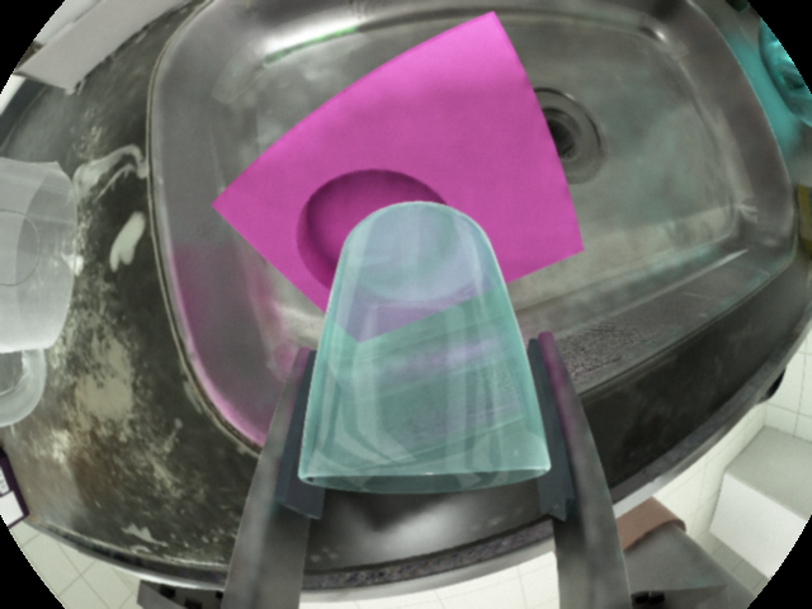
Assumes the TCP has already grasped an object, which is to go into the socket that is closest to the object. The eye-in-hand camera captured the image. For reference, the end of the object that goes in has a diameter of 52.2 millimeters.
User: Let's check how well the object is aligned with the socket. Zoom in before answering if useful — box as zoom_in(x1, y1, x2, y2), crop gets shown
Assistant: zoom_in(170, 50, 670, 550)
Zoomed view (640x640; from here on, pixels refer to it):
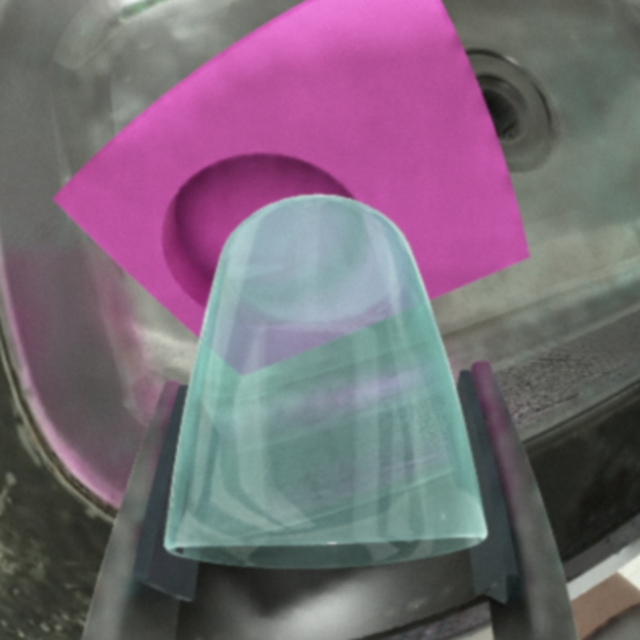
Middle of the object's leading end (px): (315, 269)
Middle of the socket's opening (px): (263, 251)
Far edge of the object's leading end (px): (309, 326)
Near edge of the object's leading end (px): (324, 191)
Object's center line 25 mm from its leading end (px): (319, 347)
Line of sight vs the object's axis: 45°
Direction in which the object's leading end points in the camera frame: [-0.01, -0.79, 0.61]
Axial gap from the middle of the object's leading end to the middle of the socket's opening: 6.2 mm
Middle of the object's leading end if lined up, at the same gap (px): (262, 265)
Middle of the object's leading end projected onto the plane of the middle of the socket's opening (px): (315, 256)
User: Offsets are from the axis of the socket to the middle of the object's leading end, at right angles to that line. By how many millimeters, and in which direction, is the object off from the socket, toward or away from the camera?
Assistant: 0.8 mm away from the camera
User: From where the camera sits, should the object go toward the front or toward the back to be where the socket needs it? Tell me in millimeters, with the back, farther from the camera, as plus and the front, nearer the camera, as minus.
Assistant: -0.8 mm
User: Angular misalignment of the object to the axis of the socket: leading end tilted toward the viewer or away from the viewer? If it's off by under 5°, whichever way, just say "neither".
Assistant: Toward
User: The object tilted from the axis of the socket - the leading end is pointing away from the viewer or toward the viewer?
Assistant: Toward
